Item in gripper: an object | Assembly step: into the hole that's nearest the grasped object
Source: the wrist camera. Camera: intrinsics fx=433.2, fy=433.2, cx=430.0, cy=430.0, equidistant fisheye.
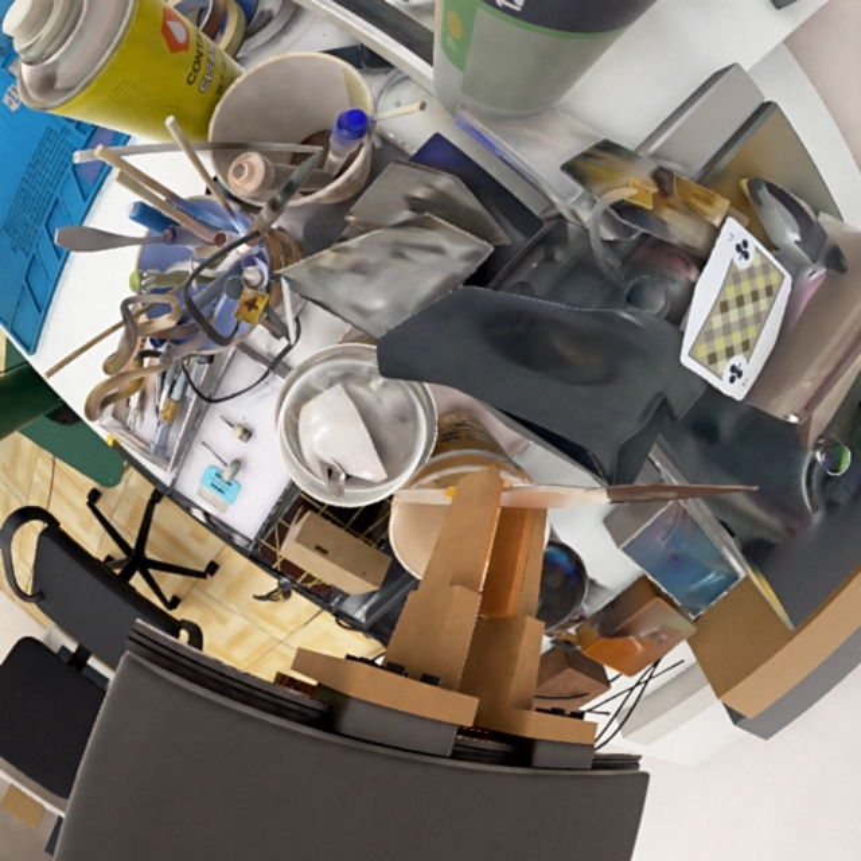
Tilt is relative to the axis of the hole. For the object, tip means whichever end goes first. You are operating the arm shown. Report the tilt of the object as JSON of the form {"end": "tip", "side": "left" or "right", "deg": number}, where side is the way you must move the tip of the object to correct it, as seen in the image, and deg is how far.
{"end": "tip", "side": "left", "deg": 2.3}

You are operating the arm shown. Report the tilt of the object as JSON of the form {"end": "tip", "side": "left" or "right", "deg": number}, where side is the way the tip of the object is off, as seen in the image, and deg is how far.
{"end": "tip", "side": "right", "deg": 2.3}

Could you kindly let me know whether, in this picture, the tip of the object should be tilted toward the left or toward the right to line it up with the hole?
The tip should be tilted toward the left.

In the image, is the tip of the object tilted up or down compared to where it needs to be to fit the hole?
up

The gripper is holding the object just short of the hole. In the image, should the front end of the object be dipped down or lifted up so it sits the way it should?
down

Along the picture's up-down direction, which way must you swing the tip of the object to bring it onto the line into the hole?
Downward

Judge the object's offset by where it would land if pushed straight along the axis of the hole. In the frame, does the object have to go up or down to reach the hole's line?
It has to go down in the frame.

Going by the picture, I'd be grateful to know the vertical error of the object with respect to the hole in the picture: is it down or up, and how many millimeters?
Up, 2 mm

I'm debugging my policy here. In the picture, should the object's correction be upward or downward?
Downward

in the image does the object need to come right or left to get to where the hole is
right

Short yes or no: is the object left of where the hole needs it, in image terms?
Yes
